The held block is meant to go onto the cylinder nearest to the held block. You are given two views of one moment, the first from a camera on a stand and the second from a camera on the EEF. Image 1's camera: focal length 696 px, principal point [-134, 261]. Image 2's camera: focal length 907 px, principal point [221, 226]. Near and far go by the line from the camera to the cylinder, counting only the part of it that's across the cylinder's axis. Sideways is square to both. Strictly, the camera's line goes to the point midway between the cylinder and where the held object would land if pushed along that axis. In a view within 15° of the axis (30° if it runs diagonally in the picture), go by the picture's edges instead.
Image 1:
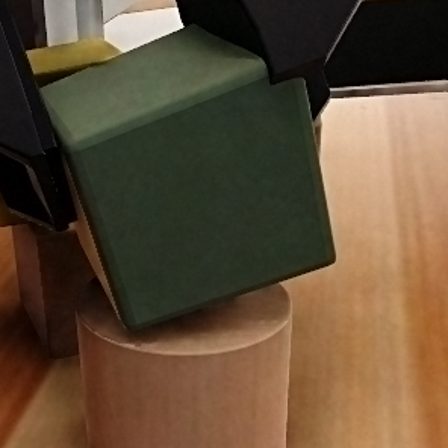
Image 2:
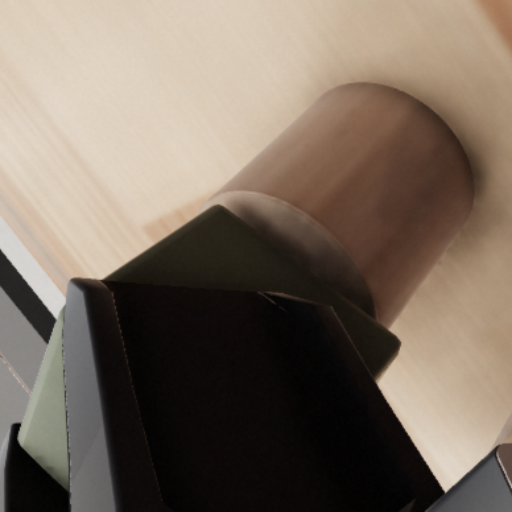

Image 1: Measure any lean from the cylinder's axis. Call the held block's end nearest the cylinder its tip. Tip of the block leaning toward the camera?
No
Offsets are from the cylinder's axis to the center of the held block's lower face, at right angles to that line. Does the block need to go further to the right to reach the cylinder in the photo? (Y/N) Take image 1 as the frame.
N
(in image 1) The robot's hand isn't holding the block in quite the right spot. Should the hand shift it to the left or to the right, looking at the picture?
It should shift it to the left.
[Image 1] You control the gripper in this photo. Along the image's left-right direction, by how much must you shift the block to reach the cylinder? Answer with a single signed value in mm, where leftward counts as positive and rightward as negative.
+1.9 mm
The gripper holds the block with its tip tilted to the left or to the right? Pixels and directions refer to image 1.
The tip is tilted to the right.
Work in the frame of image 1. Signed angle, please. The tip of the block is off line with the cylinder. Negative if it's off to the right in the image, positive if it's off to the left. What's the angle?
-12°
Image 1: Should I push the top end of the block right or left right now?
Right
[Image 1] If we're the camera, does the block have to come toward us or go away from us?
toward us
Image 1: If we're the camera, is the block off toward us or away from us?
away from us
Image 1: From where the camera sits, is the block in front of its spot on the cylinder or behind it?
behind
